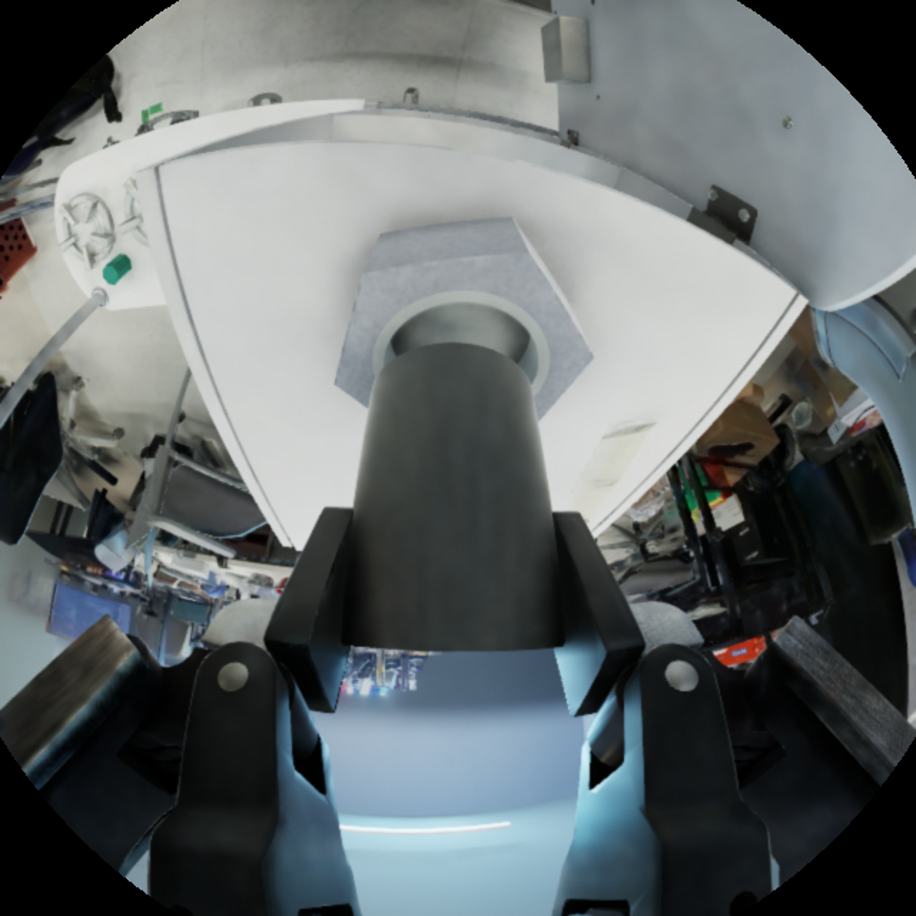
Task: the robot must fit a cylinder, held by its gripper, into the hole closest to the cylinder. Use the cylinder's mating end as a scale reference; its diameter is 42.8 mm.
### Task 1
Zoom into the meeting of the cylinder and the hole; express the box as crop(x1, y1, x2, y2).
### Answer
crop(80, 180, 620, 720)
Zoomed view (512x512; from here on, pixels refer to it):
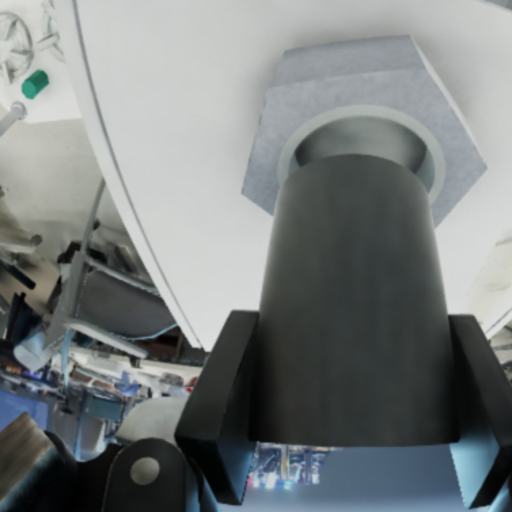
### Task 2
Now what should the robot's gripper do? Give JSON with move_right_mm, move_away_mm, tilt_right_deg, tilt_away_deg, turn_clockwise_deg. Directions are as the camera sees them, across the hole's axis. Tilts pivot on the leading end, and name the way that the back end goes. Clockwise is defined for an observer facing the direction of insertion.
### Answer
{"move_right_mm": 2.8, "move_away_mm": -0.8, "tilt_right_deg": 1, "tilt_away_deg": -5, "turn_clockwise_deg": 0}
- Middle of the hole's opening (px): (361,179)
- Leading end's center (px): (352,207)
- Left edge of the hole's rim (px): (288,182)
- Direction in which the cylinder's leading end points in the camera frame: [-0.01, -0.87, 0.50]
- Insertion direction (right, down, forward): [-0.02, -0.81, 0.58]
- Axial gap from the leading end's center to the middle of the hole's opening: 11.3 mm
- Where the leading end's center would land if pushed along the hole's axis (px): (352,181)
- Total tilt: 5°
